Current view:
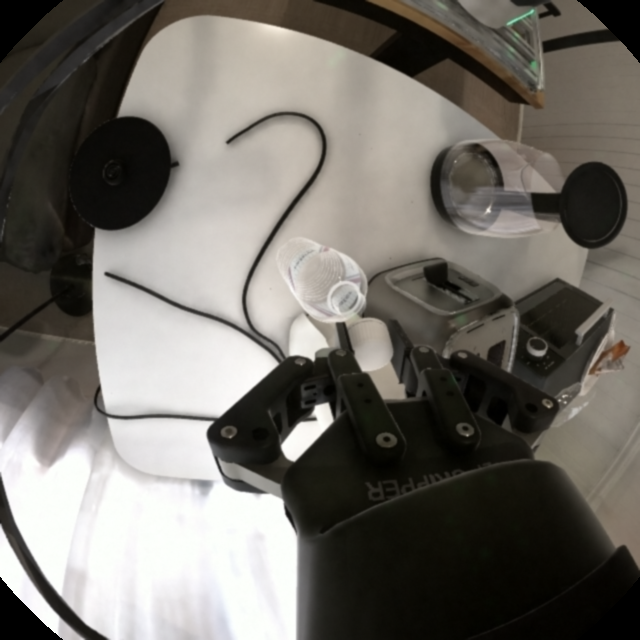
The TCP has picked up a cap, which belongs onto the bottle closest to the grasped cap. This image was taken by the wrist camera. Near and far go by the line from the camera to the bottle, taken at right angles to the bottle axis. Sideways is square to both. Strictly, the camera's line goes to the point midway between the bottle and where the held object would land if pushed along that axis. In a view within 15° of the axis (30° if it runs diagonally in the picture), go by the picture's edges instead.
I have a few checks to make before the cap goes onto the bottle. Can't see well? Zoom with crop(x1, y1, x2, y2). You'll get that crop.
crop(290, 260, 400, 370)
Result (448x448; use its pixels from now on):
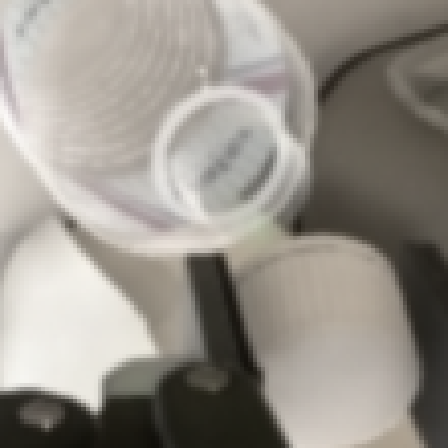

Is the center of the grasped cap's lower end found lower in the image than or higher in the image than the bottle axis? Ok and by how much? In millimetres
8 mm lower

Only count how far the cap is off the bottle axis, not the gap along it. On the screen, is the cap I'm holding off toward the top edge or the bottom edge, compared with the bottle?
bottom

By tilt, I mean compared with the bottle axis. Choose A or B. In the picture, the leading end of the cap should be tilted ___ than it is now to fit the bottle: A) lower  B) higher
A

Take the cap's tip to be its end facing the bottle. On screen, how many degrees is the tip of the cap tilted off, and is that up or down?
23°, up

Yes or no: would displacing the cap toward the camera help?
No

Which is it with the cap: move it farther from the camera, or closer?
Move it farther from the camera, 4 mm.

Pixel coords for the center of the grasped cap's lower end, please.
(308, 304)

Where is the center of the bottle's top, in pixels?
(255, 186)

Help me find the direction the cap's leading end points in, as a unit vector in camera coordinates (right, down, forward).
[-0.04, -0.66, 0.75]

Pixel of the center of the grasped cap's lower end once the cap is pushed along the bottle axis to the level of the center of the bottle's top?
(211, 207)

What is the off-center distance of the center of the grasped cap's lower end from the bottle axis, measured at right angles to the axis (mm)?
9

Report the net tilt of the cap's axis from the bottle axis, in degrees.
23
